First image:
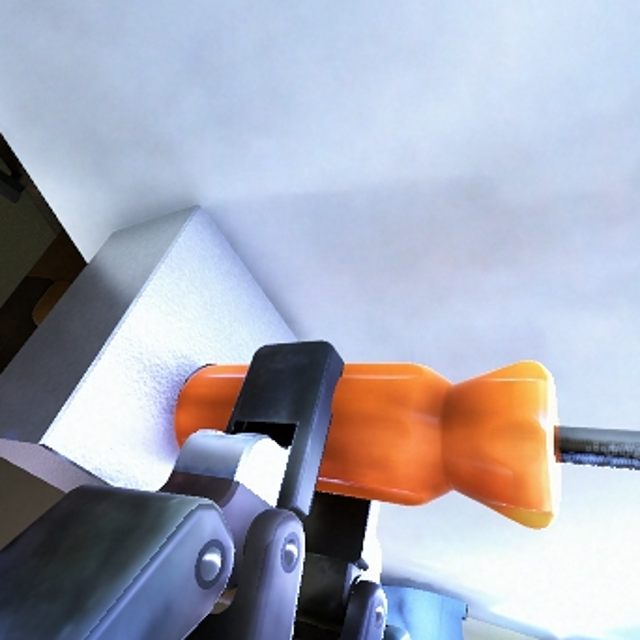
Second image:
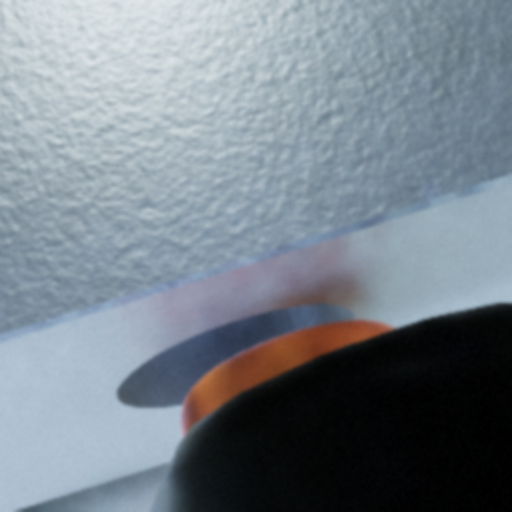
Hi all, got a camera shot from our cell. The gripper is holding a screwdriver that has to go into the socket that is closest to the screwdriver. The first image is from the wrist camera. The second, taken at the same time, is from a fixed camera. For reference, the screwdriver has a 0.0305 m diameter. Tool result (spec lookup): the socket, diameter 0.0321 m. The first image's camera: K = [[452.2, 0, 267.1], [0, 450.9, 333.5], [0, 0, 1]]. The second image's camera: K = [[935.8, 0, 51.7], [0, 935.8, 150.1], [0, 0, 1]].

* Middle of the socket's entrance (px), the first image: (212,415)
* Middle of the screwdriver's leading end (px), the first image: (205,416)
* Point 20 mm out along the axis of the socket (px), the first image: (265,418)
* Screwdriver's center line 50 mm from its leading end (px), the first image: (364,428)
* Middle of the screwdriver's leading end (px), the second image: (285,361)
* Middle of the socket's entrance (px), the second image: (235,360)
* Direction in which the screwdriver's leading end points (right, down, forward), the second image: [-0.26, -0.82, 0.52]
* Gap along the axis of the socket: 3.0 mm
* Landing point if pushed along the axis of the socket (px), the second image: (276,339)
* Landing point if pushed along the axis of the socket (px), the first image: (198,416)
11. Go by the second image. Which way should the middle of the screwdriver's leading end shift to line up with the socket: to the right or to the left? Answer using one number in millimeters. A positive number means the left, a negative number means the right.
5.8
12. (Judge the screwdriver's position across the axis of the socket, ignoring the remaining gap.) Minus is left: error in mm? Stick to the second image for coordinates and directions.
5.8 mm
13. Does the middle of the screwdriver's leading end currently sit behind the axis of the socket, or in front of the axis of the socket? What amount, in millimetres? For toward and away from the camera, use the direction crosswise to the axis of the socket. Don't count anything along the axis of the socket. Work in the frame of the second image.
In front, 2.7 mm
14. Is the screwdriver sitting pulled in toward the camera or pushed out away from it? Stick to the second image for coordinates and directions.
Pulled in toward the camera, 2.7 mm.
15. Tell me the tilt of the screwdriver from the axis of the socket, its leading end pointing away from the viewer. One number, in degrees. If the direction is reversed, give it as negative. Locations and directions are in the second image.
1
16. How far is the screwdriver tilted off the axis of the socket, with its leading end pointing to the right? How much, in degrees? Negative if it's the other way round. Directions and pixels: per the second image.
0
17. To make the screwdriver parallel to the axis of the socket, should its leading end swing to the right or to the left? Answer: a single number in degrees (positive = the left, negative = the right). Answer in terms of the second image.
0
